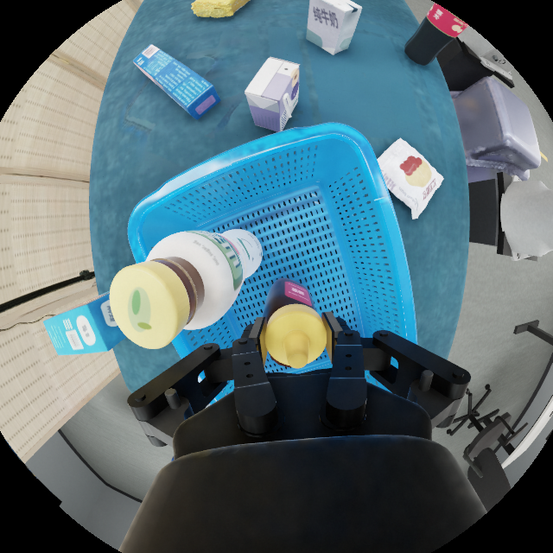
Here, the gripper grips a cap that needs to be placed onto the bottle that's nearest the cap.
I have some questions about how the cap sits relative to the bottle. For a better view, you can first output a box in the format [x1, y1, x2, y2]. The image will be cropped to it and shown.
[210, 260, 370, 420]
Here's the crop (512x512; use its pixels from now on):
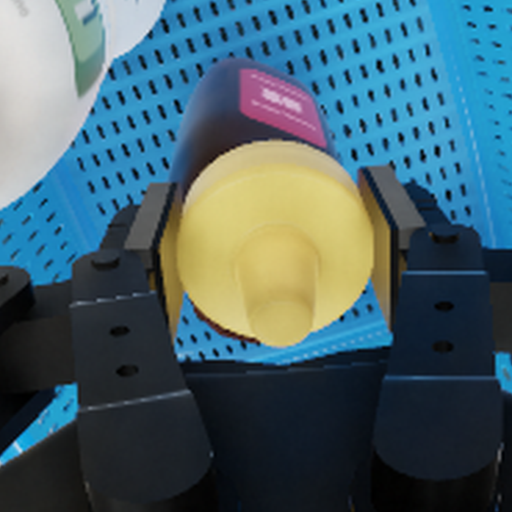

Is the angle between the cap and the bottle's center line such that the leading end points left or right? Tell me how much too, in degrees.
0 degrees

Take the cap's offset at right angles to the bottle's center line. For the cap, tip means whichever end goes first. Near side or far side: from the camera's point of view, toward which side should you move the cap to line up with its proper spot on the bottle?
Far side

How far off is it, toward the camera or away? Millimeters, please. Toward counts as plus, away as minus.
+20.3 mm

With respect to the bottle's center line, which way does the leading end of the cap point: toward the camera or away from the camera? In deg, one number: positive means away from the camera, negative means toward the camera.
1

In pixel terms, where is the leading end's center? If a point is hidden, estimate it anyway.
(273, 226)

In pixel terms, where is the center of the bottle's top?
(258, 286)

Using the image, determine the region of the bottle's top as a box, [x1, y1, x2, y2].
[186, 223, 329, 343]

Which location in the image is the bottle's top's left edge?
(186, 290)

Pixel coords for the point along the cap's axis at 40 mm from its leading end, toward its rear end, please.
(281, 325)

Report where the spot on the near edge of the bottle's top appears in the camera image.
(254, 223)

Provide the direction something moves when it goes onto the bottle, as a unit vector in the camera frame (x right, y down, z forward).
[0.04, -0.22, 0.98]

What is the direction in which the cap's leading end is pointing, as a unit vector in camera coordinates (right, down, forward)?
[0.04, -0.20, 0.98]

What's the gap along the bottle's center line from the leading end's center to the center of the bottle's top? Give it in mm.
7.3 mm

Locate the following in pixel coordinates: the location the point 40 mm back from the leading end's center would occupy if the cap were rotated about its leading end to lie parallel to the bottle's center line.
(281, 328)

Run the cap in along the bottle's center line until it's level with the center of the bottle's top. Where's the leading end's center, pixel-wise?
(272, 212)
